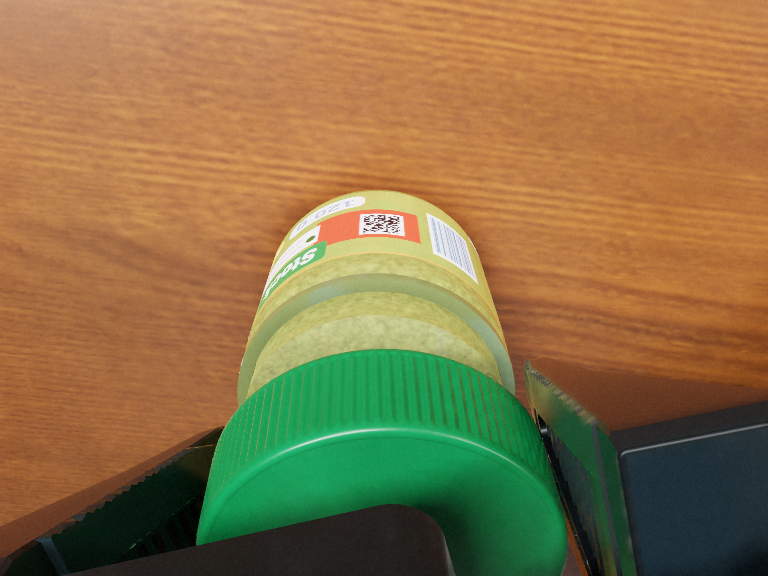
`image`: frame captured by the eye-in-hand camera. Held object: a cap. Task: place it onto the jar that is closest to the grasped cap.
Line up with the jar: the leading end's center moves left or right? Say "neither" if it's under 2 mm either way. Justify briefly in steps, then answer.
Leading end at [380, 482], jar at [376, 432]
Gap along the axis ≈ 15.9 mm
Pushed straight on, it lands at [379, 432]
Its miss has a component of 3.1 px right
Scale that way ≈ 4.54 px/mm
Offset = 3.1 / 4.54 = 0.7 mm
Answer: neither
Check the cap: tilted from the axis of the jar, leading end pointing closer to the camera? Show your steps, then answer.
If it were straight, the cap would be seen about 43° from end-on
It's seen about 46° from end-on
Its back end leans 46 - 43 = 3° farther from the camera, so its leading end points closer to the camera
Answer: Yes
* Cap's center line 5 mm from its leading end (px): [381, 502]
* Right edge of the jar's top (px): [510, 430]
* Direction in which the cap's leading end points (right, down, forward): [-0.03, -0.50, 0.86]
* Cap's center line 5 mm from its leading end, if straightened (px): [380, 501]
